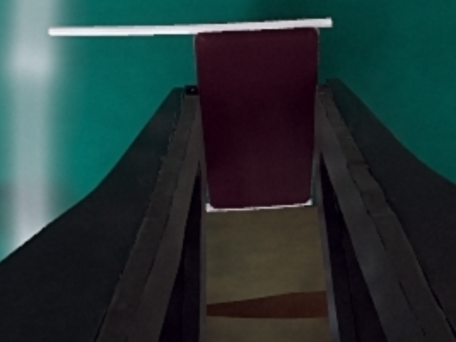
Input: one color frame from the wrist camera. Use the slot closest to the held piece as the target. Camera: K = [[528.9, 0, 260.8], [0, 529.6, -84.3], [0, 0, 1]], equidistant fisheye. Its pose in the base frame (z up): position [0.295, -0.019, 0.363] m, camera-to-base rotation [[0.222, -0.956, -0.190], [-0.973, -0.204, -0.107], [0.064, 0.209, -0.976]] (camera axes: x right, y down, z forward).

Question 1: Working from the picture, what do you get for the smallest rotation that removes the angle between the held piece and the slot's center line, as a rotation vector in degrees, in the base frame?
[0, 0, -4]

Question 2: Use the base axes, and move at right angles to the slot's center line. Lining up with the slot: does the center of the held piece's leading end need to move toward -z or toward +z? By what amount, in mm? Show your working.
Move to the right ≈ 19.0 mm, along [0.18, -0.98, 0.08]
Move away from the viewer ≈ -5.1 mm, along [0.01, -0.08, -1.00]
z: 19.0 × 0.08 + -5.1 × -1.0 = 6.6 mm
Answer: +z, 6.6 mm

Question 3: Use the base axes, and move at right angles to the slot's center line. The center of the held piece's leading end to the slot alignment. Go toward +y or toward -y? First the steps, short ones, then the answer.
Move to the right ≈ 19.0 mm, along [0.18, -0.98, 0.08]
Move away from the viewer ≈ -5.1 mm, along [0.01, -0.08, -1.00]
y: 19.0 × -0.98 + -5.1 × -0.08 = -18.2 mm
Answer: -y

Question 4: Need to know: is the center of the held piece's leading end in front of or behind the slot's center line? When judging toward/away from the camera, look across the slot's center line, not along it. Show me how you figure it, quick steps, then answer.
Leading end at [205, 209], slot at [287, 305]
Gap along the axis ≈ 27.5 mm
Pushed straight in, it lands at [207, 286]
Its miss has a component of 15.8 px away from the viewer
Scale that way ≈ 3.11 px/mm
Offset = 15.8 / 3.11 = 5.1 mm
Answer: behind

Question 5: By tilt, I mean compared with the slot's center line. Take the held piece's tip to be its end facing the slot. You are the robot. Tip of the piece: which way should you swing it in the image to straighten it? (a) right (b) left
b

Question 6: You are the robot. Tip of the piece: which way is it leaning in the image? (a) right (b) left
a
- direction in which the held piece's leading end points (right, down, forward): [0.02, 0.98, 0.20]
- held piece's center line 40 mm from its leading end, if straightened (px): [204, 44]
